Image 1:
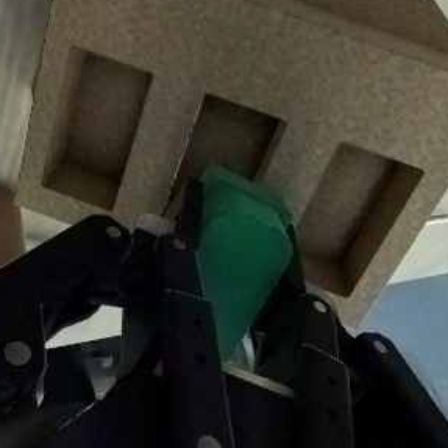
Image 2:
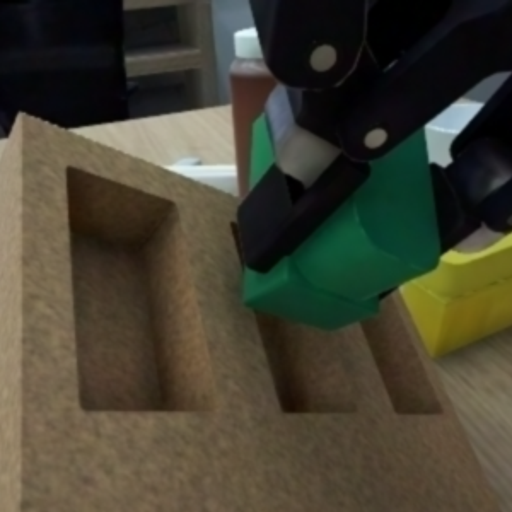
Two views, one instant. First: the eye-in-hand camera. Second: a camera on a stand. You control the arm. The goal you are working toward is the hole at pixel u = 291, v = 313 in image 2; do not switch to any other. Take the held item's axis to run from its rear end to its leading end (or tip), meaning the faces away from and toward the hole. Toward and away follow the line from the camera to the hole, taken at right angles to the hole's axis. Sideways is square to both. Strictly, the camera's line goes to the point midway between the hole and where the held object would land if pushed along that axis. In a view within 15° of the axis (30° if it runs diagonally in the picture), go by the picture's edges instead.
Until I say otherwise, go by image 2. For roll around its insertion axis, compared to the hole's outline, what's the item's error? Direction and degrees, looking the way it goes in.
Clockwise 9°
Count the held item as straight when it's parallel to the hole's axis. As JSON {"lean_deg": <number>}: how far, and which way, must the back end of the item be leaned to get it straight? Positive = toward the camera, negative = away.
{"lean_deg": -14}
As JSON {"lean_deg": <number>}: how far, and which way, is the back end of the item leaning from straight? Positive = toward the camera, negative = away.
{"lean_deg": 14}
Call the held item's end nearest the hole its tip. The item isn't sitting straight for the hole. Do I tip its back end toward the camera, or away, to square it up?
Away
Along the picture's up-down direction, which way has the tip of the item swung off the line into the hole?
Upward
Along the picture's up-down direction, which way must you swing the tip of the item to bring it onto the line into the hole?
Downward
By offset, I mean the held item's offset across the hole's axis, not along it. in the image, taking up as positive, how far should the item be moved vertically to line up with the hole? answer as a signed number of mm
-21.2 mm
